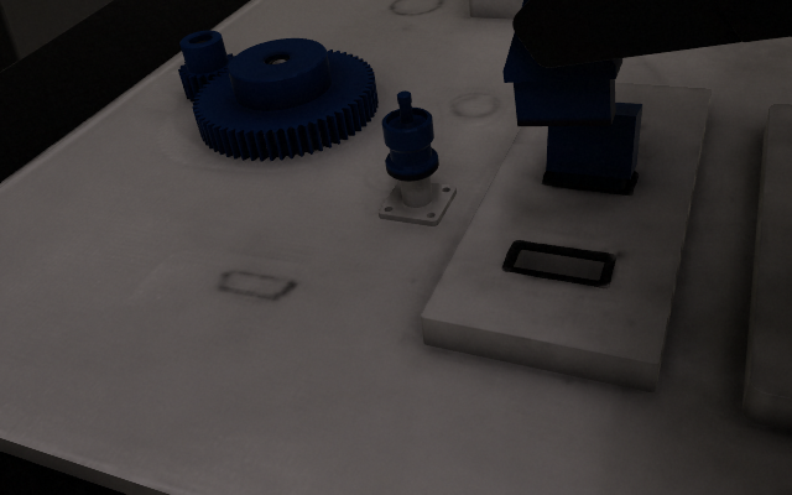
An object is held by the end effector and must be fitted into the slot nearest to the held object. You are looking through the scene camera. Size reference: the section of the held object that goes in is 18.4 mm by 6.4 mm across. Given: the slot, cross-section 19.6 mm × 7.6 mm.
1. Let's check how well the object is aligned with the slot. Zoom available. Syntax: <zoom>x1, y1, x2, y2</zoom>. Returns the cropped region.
<zoom>380, 50, 710, 380</zoom>
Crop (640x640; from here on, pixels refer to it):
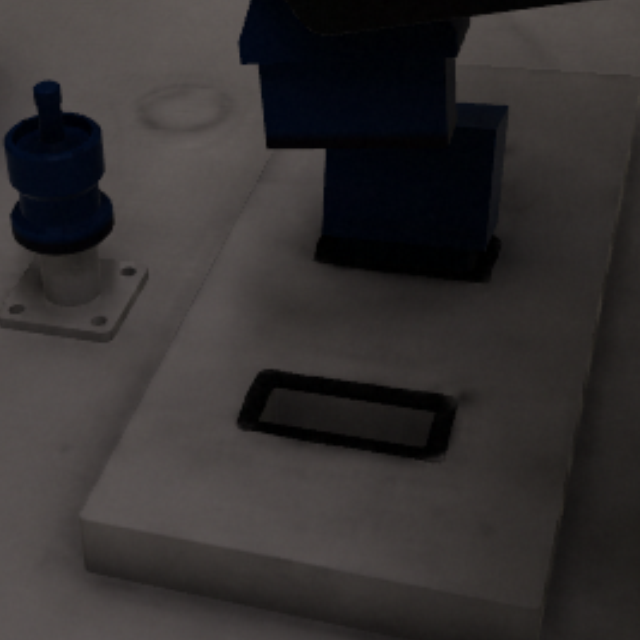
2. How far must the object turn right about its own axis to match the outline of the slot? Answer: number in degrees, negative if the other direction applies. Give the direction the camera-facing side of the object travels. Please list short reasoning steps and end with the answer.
Across its lower end, its midline runs from (273, 136) to (452, 134)
Matched to the slot, that would run from (274, 135) to (452, 135)
So it's rolled about 2° right
Answer: -2
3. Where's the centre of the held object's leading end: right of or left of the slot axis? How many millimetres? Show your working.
Lower end at (360, 135), slot at (346, 413)
Gap along the axis ≈ 35.2 mm
Pushed straight in, it lands at (354, 400)
Its miss has a component of 8.2 px right
Scale that way ≈ 8.72 px/mm
Offset = 8.2 / 8.72 = 0.9 mm
Answer: right, 0.9 mm
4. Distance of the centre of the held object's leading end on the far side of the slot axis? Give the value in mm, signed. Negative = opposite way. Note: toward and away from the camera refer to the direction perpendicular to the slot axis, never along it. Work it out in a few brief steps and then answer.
Lower end at (360, 135), slot at (346, 413)
Gap along the axis ≈ 35.2 mm
Pushed straight in, it lands at (354, 400)
Its miss has a component of 13.7 px away from the camera
Scale that way ≈ 5.4 px/mm
Offset = 13.7 / 5.4 = 2.5 mm
Answer: 2.5
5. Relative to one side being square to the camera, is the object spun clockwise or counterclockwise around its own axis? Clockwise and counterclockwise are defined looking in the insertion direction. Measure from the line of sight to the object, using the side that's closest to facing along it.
clockwise
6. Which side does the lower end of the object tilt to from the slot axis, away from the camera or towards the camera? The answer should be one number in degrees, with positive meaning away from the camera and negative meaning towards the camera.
-6
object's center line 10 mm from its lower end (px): (354, 42)
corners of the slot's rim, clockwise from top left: (273, 381), (437, 407), (424, 448), (255, 420)
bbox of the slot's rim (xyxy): [255, 381, 437, 448]
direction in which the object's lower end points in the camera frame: [0.18, 0.84, 0.51]
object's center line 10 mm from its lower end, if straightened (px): (363, 46)
